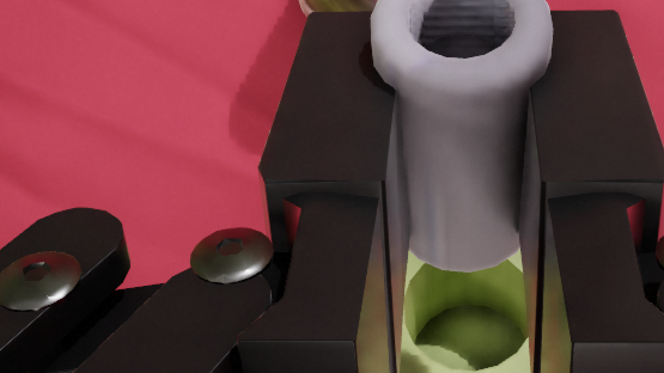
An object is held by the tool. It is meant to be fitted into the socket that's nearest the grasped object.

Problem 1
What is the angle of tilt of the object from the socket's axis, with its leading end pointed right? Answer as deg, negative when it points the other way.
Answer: -1
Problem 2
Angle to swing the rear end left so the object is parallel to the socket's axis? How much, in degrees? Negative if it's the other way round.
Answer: 1
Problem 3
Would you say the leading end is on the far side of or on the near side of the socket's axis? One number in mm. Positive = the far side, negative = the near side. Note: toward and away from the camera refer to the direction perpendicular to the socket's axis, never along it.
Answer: -1.8
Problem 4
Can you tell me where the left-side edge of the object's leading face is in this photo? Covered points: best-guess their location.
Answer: (390, 212)
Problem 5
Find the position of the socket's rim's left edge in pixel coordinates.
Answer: (402, 308)
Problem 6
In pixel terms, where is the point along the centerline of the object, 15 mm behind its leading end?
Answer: (462, 104)
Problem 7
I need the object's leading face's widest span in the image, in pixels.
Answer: 145
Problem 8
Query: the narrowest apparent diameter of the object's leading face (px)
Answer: 125
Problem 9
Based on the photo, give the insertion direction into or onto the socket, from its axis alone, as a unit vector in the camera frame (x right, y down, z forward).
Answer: [0.04, 0.65, 0.76]
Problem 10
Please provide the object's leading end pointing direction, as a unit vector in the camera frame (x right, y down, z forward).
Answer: [0.03, 0.66, 0.75]
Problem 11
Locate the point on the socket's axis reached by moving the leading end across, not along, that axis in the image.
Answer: (465, 192)
